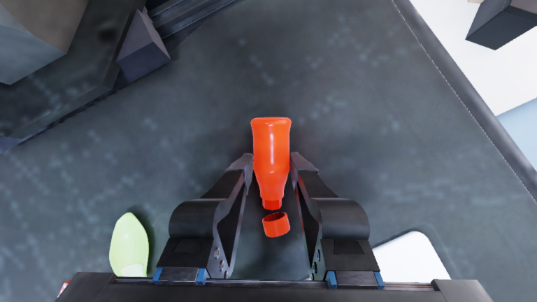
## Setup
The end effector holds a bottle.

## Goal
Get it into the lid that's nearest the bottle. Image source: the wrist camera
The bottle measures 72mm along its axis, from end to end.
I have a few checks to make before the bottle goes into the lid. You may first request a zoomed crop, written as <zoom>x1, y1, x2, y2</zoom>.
<zoom>210, 130, 320, 240</zoom>
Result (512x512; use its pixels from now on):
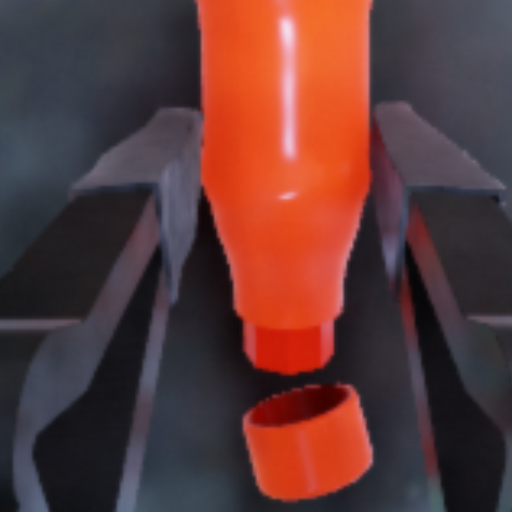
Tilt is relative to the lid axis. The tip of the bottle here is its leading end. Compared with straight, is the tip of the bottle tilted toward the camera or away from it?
The tip is tilted 15° away from the camera.
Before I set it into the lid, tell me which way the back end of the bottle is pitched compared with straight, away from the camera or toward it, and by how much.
Toward the camera by 15°
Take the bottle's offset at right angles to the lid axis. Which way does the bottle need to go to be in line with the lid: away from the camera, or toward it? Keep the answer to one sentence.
It needs to go toward the camera.
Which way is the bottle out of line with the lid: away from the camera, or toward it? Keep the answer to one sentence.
It is out of line away from the camera.
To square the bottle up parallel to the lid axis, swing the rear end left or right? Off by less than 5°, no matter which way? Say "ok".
Left
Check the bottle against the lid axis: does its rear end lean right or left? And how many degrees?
Right, 12°
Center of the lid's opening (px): (299, 405)
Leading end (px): (289, 351)
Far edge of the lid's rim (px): (295, 390)
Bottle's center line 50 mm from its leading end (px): (285, 75)
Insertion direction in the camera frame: [0.25, 0.97, -0.02]
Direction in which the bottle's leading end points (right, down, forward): [0.02, 0.97, 0.22]
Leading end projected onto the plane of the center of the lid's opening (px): (300, 394)
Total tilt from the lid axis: 19°
